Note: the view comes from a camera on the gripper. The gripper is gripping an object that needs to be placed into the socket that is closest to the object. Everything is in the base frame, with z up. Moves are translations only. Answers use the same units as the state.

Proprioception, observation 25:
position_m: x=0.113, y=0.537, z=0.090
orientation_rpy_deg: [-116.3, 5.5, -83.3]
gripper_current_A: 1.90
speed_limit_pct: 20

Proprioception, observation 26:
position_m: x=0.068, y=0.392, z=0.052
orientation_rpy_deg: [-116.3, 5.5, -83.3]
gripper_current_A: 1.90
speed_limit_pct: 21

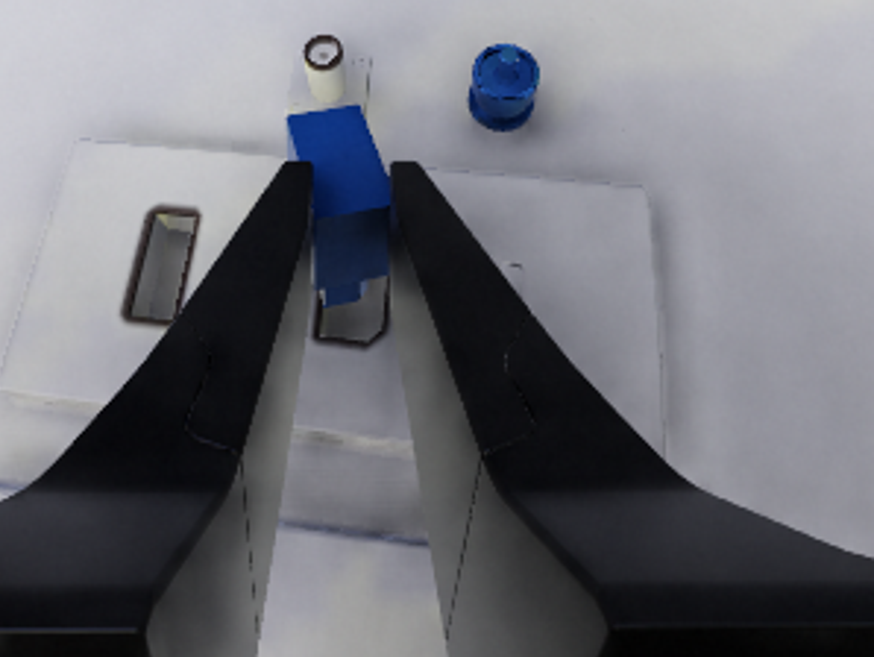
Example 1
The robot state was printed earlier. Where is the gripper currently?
x=0.068, y=0.392, z=0.052
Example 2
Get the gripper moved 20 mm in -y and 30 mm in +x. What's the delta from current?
x=0.030, y=-0.020, z=0.000
